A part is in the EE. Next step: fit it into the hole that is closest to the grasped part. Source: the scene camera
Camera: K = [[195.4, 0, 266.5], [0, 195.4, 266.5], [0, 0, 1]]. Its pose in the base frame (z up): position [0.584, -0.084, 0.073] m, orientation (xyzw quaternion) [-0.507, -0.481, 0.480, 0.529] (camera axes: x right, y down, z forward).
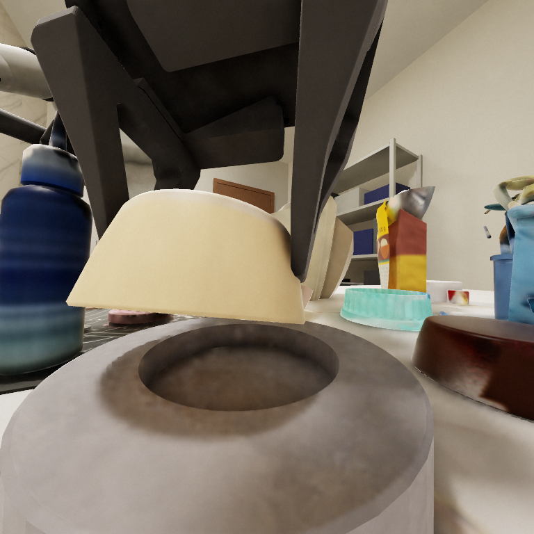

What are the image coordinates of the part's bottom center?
(202,316)
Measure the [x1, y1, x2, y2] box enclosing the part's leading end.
[65, 305, 305, 324]
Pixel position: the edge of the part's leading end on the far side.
(208,316)
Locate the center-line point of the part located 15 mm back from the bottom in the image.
(210,271)
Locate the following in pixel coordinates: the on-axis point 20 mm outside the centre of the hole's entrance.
(245,294)
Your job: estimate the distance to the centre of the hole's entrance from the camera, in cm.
8.0 cm
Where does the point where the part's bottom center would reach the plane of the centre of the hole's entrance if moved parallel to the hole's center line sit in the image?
(201,359)
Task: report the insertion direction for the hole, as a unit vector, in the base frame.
[0.00, 0.00, -1.00]
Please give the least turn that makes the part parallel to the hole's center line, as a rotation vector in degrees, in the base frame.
[4, 14, 0]
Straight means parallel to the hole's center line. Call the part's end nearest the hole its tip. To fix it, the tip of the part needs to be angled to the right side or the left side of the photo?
It needs to be angled to the right side.
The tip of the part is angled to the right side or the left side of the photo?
It is angled to the left side.
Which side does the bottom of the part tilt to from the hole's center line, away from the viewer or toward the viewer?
Toward
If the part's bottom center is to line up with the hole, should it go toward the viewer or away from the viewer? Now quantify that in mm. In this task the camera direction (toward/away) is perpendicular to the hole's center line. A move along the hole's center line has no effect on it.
7.9 mm away
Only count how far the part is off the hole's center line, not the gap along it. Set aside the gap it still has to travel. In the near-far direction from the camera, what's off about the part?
It's too near the camera.
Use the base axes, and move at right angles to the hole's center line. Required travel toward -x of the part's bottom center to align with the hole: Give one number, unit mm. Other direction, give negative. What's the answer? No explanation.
9.7
